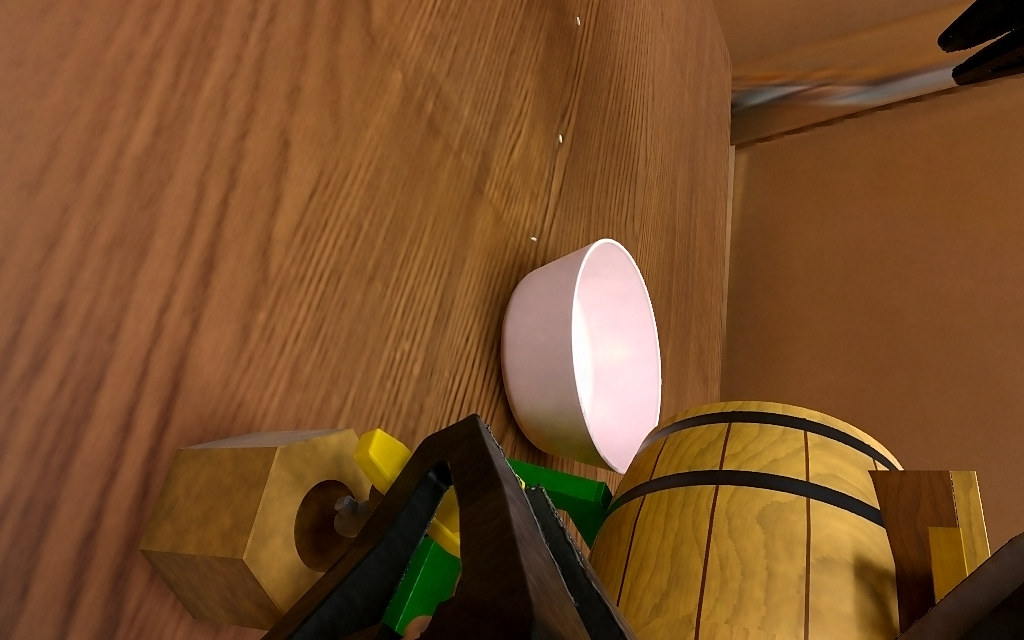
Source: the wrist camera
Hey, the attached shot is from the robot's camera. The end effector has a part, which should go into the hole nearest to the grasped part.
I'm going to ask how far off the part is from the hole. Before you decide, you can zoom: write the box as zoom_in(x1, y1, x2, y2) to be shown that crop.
zoom_in(270, 390, 520, 640)
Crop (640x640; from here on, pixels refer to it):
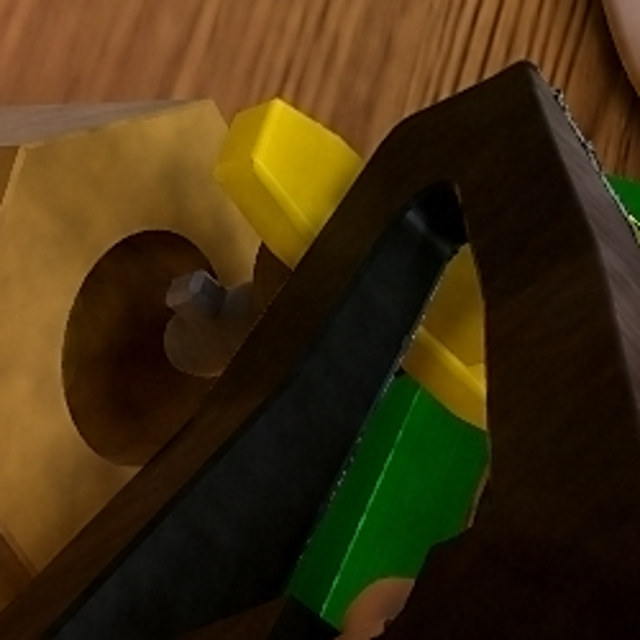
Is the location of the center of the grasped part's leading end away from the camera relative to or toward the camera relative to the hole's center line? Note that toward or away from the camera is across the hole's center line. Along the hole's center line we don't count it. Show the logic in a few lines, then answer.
Leading end at (182, 343), hole at (149, 346)
Gap along the axis ≈ 3.2 mm
Pushed straight in, it lands at (159, 342)
Its miss has a component of 10.1 px away from the camera
Scale that way ≈ 6.91 px/mm
Offset = 10.1 / 6.91 = 1.5 mm
Answer: away
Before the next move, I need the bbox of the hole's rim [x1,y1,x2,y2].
[62, 229, 227, 467]
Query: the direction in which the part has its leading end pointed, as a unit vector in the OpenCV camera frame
[-0.83, 0.35, 0.44]
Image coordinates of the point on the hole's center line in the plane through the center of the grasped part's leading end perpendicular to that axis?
(172, 347)
